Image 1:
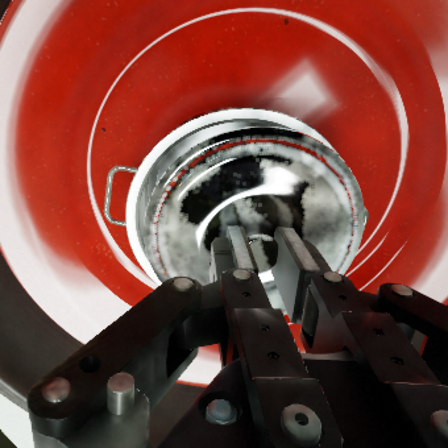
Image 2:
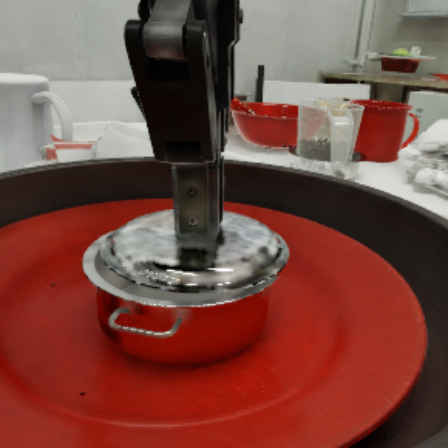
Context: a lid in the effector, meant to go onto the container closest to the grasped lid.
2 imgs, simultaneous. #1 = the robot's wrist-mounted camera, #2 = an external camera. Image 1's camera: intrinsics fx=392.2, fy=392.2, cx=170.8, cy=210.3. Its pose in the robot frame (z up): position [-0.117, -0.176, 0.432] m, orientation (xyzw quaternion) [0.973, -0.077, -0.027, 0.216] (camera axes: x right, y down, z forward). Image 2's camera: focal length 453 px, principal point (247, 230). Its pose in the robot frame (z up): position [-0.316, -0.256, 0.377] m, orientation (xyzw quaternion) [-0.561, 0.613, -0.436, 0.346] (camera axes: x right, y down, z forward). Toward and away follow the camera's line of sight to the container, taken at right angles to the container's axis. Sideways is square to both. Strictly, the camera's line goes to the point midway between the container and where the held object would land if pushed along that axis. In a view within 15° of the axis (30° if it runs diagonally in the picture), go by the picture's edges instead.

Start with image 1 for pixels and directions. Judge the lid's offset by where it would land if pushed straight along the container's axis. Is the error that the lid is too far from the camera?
Yes

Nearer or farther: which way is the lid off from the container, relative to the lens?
Farther

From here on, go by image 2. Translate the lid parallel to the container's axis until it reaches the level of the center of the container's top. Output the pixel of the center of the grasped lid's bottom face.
(197, 249)

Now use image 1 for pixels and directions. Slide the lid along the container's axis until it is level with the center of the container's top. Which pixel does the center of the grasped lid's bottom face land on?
(251, 232)

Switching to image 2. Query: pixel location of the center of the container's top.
(185, 254)

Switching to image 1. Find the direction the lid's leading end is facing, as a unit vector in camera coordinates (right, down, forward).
[0.02, -0.42, 0.91]

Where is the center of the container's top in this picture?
(237, 222)

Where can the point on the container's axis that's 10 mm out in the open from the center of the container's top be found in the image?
(241, 232)

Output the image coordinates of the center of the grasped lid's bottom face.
(252, 234)

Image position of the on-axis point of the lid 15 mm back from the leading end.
(258, 251)

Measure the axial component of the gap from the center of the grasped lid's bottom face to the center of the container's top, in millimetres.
1 mm

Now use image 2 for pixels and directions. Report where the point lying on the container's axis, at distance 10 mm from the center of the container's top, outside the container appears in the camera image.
(185, 236)

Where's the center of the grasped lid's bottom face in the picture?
(197, 246)
